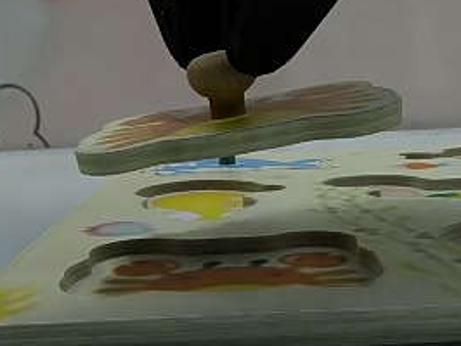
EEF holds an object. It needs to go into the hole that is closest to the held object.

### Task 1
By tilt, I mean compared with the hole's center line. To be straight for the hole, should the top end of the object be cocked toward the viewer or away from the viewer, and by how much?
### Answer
Away from the viewer, 5°
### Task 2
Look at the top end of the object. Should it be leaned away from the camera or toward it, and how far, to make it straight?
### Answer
Away from the camera, 5 degrees
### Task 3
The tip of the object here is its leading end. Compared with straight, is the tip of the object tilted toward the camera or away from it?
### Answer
The tip is tilted 5° away from the camera.
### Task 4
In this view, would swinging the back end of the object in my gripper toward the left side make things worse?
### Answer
Yes
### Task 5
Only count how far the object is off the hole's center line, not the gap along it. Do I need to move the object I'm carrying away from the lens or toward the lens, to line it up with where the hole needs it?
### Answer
I need to move it toward the lens.
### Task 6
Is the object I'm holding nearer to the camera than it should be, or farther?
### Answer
It's farther than it should be.
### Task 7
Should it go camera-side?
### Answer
Yes.
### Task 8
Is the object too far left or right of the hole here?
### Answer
right
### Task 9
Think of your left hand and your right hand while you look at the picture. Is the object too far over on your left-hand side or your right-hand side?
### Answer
It's too far over on the right-hand side.
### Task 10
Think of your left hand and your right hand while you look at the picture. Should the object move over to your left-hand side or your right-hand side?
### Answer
It should move over to the left-hand side.
